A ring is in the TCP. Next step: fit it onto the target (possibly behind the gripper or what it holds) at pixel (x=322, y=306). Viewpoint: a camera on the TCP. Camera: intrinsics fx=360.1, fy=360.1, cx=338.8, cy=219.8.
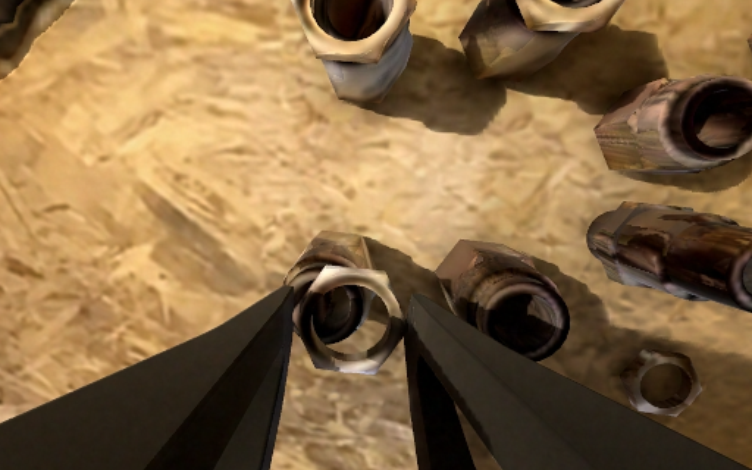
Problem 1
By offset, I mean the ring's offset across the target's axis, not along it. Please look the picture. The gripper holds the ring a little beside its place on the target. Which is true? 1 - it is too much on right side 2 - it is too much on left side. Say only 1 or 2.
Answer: 1
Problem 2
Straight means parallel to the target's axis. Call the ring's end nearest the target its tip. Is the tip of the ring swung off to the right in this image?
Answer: No.
